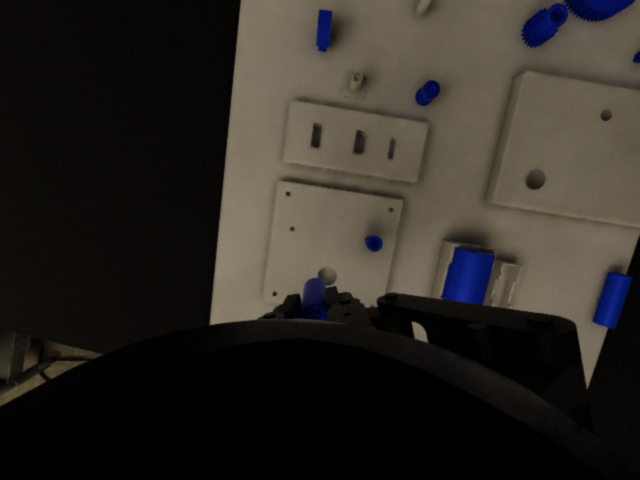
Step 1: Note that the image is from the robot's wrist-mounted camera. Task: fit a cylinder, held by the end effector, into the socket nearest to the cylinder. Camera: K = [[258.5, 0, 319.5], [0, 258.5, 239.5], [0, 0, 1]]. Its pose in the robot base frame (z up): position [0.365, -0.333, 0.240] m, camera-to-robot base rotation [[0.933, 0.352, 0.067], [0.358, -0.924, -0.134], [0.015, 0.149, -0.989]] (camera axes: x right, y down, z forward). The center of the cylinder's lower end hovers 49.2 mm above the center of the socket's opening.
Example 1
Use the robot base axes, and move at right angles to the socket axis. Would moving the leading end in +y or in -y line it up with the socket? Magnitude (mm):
-y, 1.3 mm

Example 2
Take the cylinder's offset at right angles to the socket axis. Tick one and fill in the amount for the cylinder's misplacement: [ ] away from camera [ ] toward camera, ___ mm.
Toward camera, 6.2 mm

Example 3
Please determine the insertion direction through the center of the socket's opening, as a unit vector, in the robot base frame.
[0.00, 0.00, -1.00]

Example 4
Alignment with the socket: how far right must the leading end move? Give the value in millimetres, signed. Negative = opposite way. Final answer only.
10.3

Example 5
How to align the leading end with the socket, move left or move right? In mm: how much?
Right, 10.3 mm

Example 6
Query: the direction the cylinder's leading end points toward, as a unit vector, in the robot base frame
[0.00, -0.01, -1.00]

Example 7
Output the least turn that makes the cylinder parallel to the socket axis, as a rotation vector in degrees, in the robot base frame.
[1, 0, 0]
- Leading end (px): (315, 288)
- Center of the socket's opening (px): (327, 276)
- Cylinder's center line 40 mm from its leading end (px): (315, 312)
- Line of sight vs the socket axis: 17°
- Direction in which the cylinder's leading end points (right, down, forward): [-0.02, -0.14, 0.99]
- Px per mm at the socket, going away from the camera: 1.1
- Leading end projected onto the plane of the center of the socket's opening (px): (315, 270)
